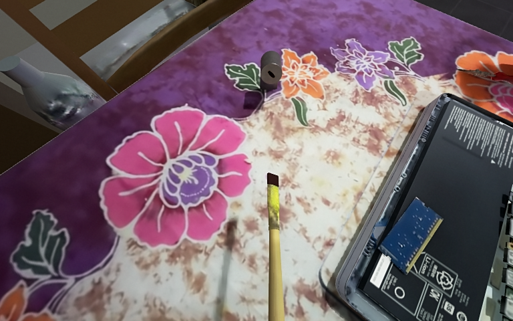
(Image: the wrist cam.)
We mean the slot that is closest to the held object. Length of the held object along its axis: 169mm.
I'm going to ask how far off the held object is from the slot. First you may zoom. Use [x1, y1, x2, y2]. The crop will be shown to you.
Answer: [150, 0, 390, 240]
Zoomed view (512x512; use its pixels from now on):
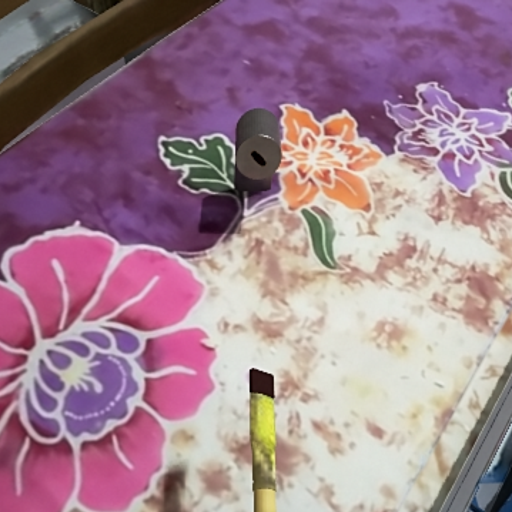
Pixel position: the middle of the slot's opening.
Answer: (258,158)
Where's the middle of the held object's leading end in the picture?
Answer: (261,371)
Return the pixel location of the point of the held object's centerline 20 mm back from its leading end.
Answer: (262,424)
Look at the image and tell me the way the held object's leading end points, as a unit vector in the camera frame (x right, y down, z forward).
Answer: [0.03, -0.83, 0.55]
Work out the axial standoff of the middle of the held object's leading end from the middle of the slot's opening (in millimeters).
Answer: 138.9
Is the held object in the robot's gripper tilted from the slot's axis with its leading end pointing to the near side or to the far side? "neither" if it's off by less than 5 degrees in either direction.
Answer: neither
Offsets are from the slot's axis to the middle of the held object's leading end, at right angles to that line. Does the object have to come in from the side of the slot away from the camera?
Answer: No
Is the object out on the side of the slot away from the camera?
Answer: No
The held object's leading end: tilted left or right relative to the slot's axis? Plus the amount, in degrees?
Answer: 0.3 degrees right
